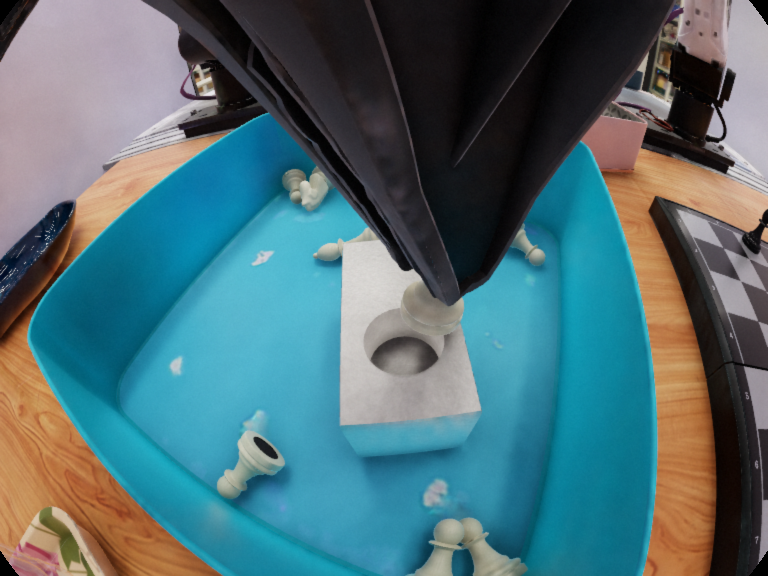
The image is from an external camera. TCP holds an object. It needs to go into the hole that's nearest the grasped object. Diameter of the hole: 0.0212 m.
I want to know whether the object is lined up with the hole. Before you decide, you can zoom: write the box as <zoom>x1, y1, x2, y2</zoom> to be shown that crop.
<zoom>310, 200, 530, 420</zoom>
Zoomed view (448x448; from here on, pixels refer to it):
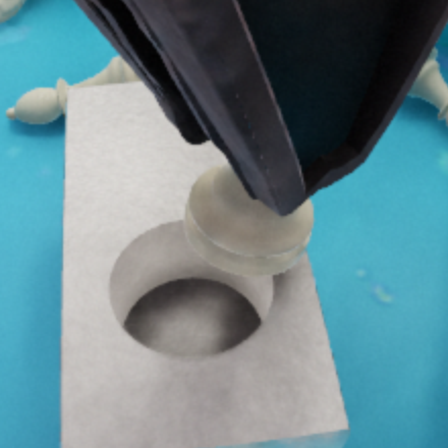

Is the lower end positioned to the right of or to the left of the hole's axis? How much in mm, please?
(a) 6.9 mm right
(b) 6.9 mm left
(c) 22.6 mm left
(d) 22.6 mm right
a

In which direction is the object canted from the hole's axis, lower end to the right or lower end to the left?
Left

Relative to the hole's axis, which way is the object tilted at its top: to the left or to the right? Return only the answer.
Right

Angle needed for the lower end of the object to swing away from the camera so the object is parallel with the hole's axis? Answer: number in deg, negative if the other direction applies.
6

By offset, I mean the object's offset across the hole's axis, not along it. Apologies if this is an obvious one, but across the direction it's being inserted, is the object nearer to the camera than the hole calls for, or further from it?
further

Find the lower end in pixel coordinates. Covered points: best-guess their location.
[245, 229]

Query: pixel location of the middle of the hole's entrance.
[190, 284]

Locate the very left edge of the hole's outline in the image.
[109, 281]

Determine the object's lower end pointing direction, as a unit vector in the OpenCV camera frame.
[-0.09, 0.73, 0.67]

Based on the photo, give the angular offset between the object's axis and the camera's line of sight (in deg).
45

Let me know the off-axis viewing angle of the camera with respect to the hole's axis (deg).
33

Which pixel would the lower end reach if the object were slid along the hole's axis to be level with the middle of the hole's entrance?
[244, 248]

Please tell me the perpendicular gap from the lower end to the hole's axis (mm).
9.0
